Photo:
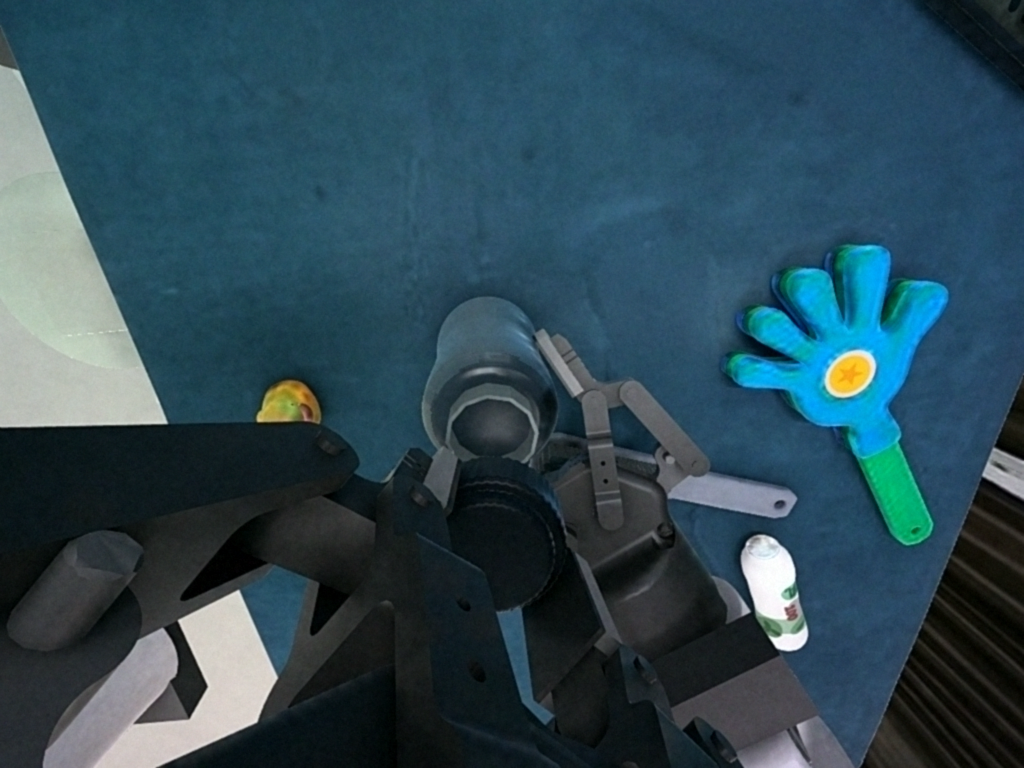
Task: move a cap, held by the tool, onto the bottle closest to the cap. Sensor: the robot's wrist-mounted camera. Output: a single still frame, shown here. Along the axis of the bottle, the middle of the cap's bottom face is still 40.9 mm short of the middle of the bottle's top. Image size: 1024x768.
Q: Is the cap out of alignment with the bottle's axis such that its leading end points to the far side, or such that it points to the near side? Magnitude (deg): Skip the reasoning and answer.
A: 10° to the far side

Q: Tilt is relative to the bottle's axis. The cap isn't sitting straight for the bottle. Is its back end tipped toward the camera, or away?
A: Toward

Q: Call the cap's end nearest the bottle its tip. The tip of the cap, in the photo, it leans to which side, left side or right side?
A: right

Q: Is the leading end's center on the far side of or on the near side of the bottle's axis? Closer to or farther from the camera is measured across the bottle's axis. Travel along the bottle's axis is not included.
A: Far side

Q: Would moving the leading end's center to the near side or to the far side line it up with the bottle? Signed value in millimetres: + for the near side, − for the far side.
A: 5.4
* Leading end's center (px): (493, 519)
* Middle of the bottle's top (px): (491, 437)
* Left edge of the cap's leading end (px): (425, 519)
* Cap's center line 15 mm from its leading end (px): (489, 548)
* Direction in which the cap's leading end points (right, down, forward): [0.03, -0.22, 0.98]
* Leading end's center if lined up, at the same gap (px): (493, 504)
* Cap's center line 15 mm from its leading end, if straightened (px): (494, 555)
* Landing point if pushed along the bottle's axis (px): (491, 449)
